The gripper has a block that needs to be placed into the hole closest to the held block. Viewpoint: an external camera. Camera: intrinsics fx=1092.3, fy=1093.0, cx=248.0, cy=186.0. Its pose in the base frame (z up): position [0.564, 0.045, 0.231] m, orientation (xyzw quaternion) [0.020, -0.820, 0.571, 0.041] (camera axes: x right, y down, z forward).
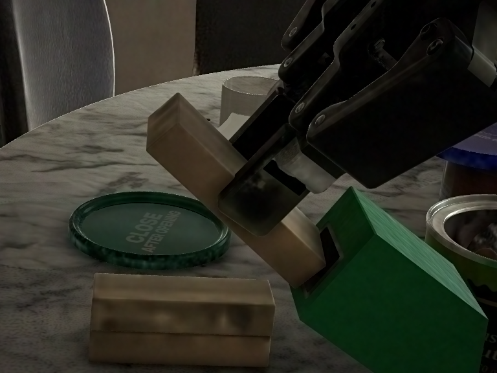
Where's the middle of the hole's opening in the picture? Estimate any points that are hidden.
(317, 258)
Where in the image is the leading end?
(307, 258)
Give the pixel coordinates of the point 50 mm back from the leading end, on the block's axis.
(213, 169)
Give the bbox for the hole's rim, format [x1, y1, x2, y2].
[296, 225, 340, 293]
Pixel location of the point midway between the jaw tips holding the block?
(234, 199)
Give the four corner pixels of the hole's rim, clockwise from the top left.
(326, 225), (340, 257), (307, 293), (296, 260)
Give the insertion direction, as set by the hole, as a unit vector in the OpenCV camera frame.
[0.77, 0.57, 0.30]
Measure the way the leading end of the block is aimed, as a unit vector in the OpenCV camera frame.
[0.66, 0.63, 0.40]
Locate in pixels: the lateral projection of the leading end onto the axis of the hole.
(313, 255)
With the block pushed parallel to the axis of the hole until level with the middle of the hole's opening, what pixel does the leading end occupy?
(311, 261)
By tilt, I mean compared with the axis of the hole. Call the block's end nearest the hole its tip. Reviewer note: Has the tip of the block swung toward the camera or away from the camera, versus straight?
The tip has swung 7° away from the camera.
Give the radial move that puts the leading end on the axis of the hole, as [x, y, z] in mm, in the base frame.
[-1.7, 2.1, 2.2]
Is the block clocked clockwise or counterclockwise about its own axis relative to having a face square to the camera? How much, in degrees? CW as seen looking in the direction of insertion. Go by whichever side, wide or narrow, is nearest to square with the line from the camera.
Clockwise, 19 deg
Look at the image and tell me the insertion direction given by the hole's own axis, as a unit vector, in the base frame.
[-0.82, -0.07, -0.57]
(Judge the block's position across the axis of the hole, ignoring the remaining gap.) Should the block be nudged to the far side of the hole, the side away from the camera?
No
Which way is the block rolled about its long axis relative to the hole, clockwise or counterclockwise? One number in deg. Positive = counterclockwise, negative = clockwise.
-8
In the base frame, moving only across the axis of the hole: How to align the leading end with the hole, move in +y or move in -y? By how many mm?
+y, 2.1 mm
